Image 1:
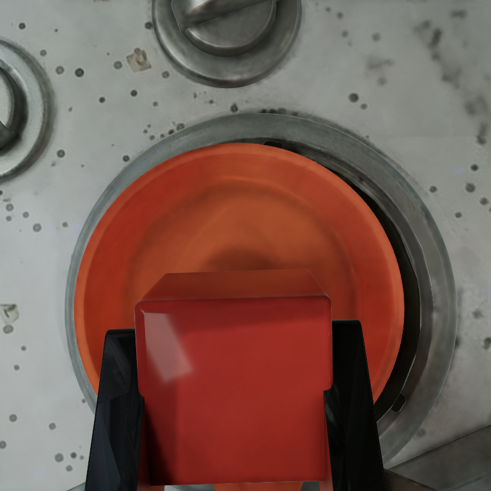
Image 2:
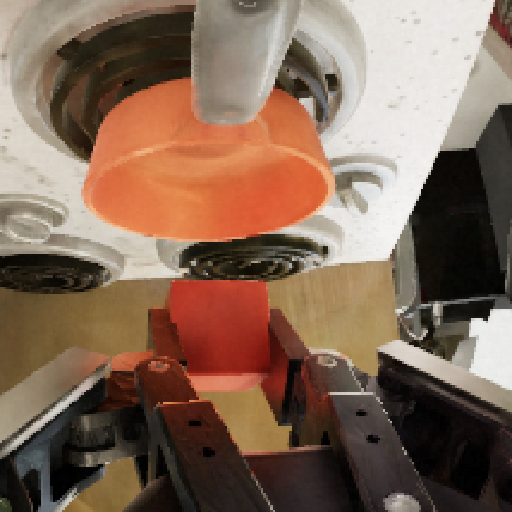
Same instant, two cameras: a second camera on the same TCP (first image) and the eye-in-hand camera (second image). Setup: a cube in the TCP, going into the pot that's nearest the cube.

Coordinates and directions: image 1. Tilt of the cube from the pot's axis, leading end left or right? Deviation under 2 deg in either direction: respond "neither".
neither
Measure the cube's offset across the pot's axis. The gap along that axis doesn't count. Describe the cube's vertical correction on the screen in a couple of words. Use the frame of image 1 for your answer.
Move it up
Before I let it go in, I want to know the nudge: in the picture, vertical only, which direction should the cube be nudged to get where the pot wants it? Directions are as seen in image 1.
Up
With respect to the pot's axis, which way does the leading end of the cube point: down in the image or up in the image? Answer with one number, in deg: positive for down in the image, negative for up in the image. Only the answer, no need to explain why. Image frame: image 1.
-8
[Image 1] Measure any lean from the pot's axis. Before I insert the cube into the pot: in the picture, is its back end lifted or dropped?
Dropped
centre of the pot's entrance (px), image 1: (238,308)
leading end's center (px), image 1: (238,340)
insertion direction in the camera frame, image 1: [0.01, 0.03, 1.00]
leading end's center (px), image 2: (211,296)
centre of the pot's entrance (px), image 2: (209,201)
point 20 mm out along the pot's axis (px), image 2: (211,255)
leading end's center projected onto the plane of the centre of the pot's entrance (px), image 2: (208,197)
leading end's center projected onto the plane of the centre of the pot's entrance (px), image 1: (241,321)
